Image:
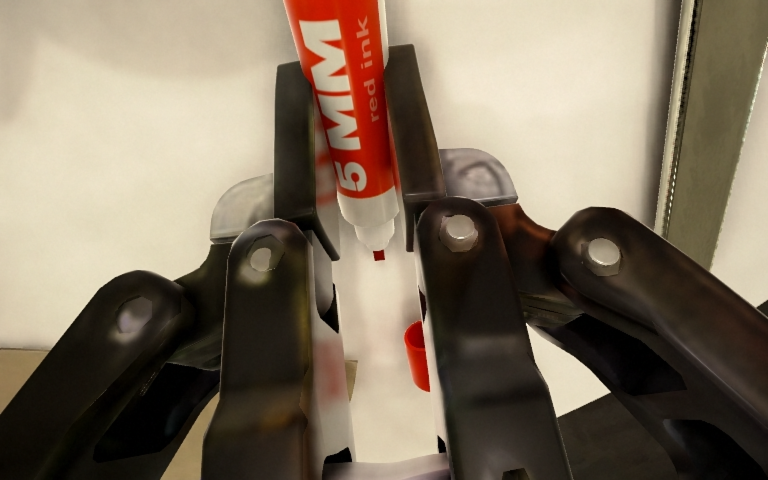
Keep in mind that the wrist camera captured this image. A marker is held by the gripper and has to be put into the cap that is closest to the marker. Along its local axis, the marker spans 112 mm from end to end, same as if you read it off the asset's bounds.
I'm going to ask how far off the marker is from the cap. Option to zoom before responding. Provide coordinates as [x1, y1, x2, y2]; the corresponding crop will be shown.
[270, 110, 540, 380]
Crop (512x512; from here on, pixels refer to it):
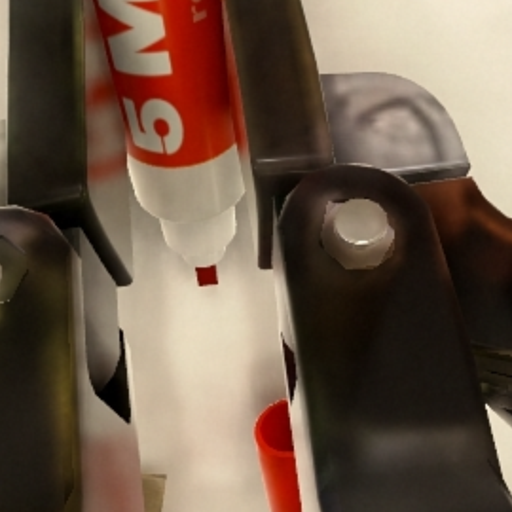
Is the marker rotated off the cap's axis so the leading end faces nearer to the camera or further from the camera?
further
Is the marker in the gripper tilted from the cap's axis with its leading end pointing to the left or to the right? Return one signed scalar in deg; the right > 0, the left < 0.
-6
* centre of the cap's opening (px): (290, 426)
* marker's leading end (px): (207, 278)
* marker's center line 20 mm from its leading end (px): (192, 189)
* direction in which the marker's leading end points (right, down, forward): [0.10, 0.67, 0.73]
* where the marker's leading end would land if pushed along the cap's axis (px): (258, 433)
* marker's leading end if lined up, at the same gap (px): (246, 269)
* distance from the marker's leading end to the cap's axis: 6.4 mm
